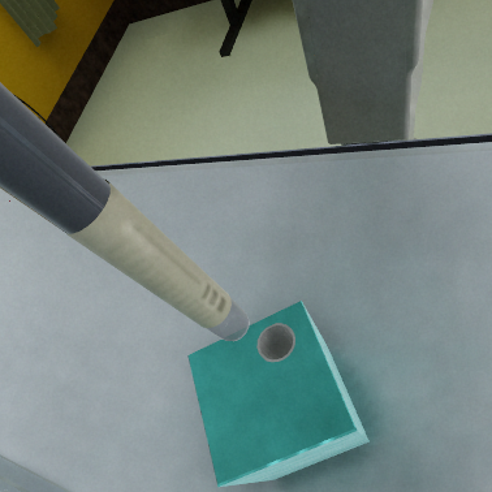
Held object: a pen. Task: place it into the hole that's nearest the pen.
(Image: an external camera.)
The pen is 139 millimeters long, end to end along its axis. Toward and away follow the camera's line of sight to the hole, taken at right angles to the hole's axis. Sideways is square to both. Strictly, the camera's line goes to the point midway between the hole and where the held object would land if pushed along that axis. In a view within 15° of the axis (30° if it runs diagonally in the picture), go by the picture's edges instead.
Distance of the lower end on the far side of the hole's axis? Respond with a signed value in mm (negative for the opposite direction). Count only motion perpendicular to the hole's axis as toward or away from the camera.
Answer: 5
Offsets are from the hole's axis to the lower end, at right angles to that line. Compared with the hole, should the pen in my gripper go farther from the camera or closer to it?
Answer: It should go closer to the camera.
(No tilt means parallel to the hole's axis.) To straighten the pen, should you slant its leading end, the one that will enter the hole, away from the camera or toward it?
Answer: away
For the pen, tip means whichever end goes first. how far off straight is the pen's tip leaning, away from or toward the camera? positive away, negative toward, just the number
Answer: -5°
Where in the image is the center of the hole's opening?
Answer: (275, 342)
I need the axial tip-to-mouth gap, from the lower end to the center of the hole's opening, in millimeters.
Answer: 12
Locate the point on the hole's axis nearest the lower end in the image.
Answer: (260, 326)
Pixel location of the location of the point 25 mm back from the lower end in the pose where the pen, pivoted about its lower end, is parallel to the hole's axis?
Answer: (179, 278)
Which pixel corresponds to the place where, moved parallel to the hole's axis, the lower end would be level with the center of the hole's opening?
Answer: (254, 343)
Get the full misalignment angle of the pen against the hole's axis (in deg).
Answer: 5
